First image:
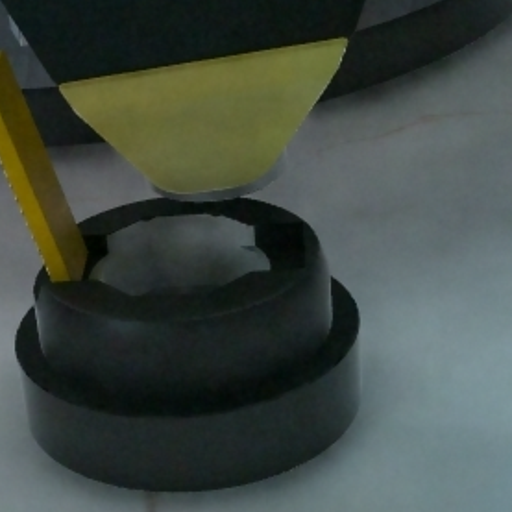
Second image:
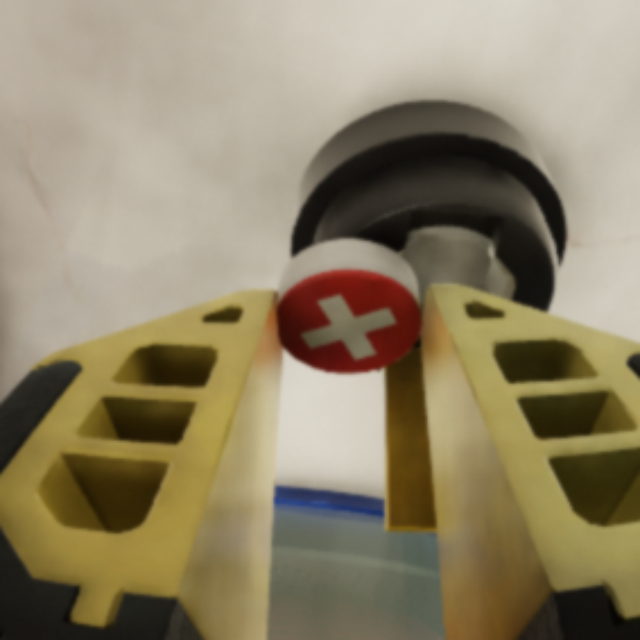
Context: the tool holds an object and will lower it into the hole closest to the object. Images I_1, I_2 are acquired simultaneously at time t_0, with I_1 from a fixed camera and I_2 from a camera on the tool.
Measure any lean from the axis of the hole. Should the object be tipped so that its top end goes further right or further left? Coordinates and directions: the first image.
right
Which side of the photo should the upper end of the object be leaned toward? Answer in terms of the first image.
The right.
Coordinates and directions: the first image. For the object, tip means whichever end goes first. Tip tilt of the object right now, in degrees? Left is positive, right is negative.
-2°
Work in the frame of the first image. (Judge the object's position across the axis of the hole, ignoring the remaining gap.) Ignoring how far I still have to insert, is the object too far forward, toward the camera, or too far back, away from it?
It's too far back.
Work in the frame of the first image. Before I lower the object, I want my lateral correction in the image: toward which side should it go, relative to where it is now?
The left.
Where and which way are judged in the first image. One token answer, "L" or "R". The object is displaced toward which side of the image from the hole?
R
